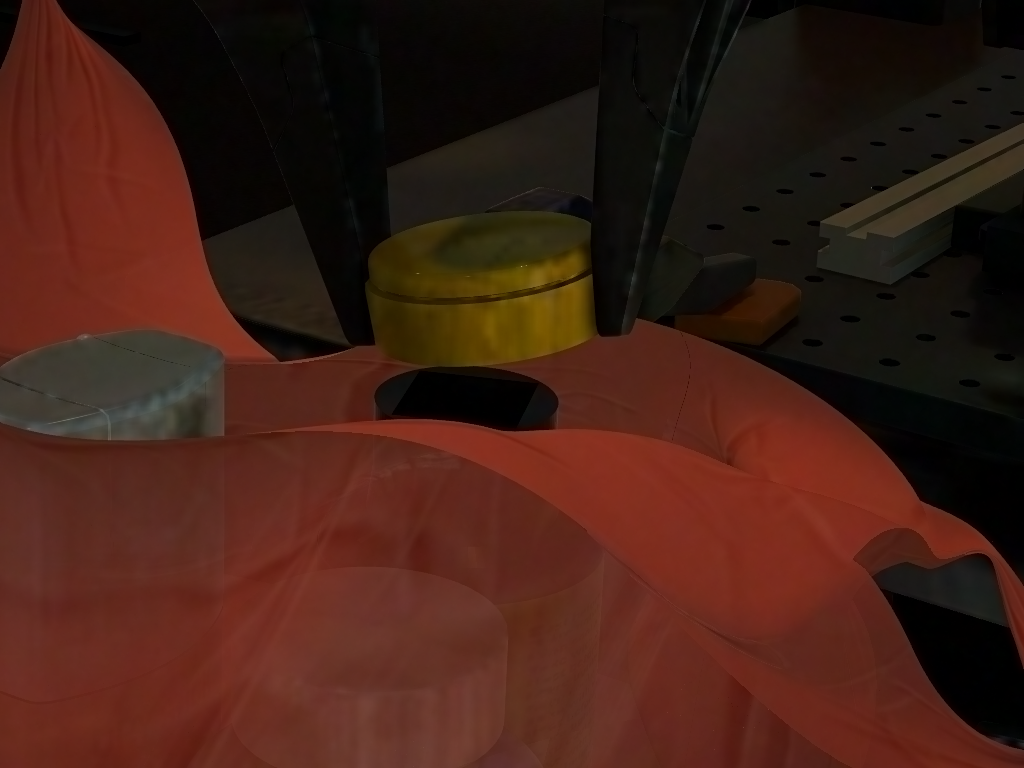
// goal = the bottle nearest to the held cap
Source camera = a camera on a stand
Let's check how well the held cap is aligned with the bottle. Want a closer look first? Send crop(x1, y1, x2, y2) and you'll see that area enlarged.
crop(310, 170, 690, 550)
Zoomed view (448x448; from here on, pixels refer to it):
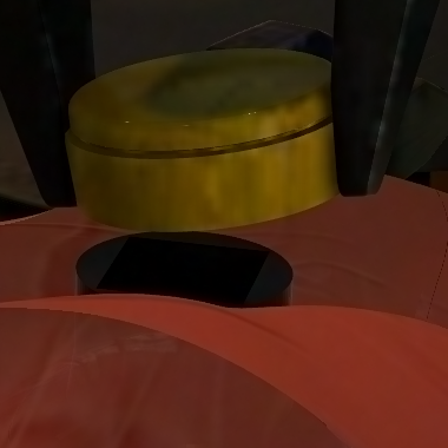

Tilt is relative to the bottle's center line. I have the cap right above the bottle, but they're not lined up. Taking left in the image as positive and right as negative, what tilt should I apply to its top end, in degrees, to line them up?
-9°
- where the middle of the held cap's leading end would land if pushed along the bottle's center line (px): [211, 272]

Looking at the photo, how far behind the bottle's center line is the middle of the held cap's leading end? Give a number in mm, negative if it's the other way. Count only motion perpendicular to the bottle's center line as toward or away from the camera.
-1.0

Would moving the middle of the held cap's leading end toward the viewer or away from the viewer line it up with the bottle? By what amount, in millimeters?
away, 1.0 mm
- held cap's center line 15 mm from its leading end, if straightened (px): [220, 84]
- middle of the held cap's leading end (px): [215, 185]
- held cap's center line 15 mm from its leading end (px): [203, 83]

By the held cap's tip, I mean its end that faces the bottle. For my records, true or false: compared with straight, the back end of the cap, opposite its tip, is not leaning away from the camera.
False
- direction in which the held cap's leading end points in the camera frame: [0.11, 0.94, 0.32]
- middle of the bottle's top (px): [184, 269]
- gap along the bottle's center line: 13.3 mm
